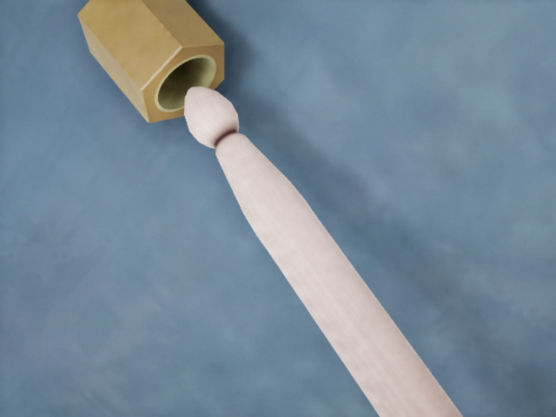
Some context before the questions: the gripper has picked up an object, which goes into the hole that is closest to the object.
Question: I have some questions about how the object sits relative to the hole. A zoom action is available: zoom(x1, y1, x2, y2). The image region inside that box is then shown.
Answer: zoom(120, 0, 320, 200)
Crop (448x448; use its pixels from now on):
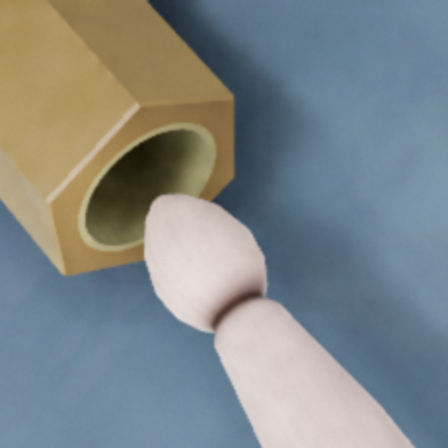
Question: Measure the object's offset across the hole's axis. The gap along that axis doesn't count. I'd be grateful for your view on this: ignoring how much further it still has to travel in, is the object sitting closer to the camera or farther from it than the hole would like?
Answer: farther
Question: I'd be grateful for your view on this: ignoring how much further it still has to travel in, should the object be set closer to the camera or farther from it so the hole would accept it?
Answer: closer
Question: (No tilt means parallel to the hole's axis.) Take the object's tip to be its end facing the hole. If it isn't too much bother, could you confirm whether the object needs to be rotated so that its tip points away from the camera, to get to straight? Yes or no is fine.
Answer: No
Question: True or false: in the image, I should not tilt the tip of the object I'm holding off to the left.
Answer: False
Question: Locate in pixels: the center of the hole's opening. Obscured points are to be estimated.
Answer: (148, 189)
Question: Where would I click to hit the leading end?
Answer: (159, 200)
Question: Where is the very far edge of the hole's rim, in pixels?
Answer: (173, 218)
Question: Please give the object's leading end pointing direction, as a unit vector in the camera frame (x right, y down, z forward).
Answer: [-0.55, -0.77, 0.33]
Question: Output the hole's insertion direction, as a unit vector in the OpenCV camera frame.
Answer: [-0.63, -0.73, 0.26]
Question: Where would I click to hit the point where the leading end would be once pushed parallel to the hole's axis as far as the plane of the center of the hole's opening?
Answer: (153, 193)
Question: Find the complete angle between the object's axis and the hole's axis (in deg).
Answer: 6
